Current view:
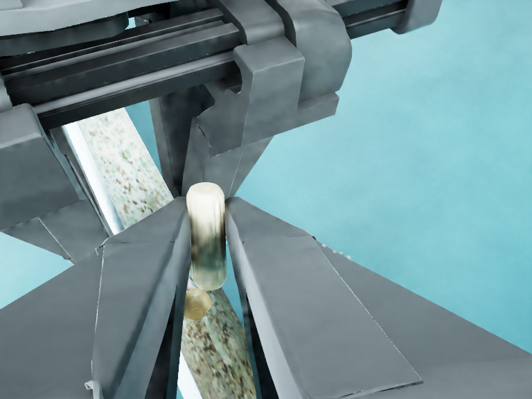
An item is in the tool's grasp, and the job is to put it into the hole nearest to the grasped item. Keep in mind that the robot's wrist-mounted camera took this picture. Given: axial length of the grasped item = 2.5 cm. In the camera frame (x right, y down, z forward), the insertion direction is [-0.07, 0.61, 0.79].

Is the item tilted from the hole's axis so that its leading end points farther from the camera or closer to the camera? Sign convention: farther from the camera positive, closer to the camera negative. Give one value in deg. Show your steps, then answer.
Leading end at x=210, y=283
20 mm back along its center line: x=205, y=207
If it were straight, that would be at x=208, y=235
The difference has a component of 33.2 px farther from the camera
At about 3.94 px/mm, that's 33.2 / 3.94 = 8.4 mm
Its back end leans asin(8.4 / 20) = 25° that way, so its leading end points closer to the camera
So: -25

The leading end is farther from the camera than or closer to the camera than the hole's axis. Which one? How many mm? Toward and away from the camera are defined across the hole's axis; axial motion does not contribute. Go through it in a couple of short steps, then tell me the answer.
Leading end at x=210, y=283, hole at x=195, y=303
Gap along the axis ≈ 8.7 mm
Pushed straight in, it lands at x=210, y=300
Its miss has a component of 1.7 px farther from the camera
Scale that way ≈ 3.73 px/mm
Offset = 1.7 / 3.73 = 0.5 mm
So: farther, 0.5 mm
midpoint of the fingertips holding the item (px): x=207, y=204
